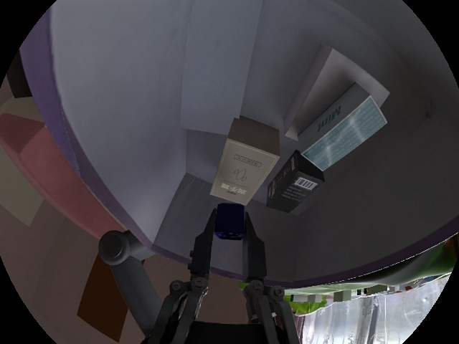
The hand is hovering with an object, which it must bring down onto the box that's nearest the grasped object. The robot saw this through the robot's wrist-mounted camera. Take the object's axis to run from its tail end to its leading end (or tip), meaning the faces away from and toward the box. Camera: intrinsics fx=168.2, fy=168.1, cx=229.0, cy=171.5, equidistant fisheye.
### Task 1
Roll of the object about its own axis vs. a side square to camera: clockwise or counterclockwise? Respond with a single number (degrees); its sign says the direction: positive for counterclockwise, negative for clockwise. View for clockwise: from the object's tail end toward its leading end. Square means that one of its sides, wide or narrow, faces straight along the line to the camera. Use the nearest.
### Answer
2
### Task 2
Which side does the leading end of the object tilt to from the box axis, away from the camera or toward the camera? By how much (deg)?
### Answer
toward, 11°
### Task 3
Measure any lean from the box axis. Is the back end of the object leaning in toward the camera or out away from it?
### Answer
away
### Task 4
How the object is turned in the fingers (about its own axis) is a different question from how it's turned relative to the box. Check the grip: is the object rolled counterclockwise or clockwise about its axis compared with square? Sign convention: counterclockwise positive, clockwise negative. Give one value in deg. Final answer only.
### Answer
7
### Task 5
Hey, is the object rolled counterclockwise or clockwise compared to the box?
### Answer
counterclockwise
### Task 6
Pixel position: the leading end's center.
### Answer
(231, 210)
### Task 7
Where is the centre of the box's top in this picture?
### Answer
(238, 179)
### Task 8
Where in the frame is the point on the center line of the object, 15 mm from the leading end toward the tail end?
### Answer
(230, 226)
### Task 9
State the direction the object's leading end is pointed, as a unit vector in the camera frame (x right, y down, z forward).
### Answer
[0.07, -0.87, 0.49]
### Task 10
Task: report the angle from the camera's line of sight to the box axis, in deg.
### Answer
51°
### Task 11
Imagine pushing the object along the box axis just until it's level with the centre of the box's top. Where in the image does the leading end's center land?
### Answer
(238, 179)
